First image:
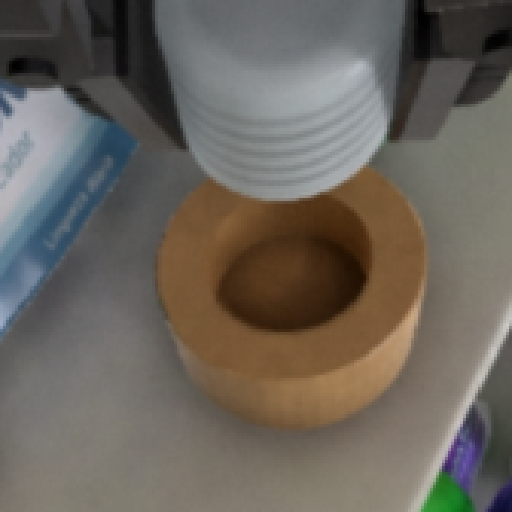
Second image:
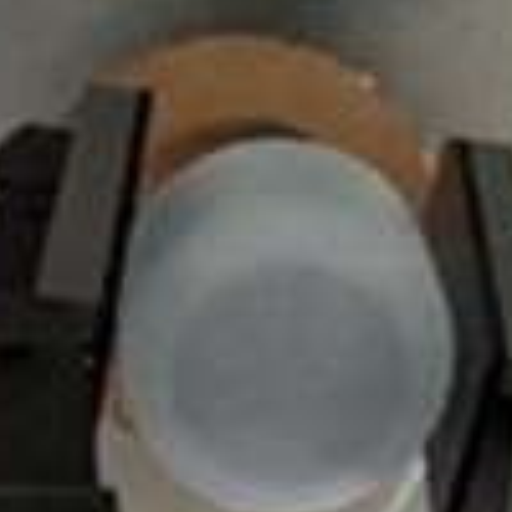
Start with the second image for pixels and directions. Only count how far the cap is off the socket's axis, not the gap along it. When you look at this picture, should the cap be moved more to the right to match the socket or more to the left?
left

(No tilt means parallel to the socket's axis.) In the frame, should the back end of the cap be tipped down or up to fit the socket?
up
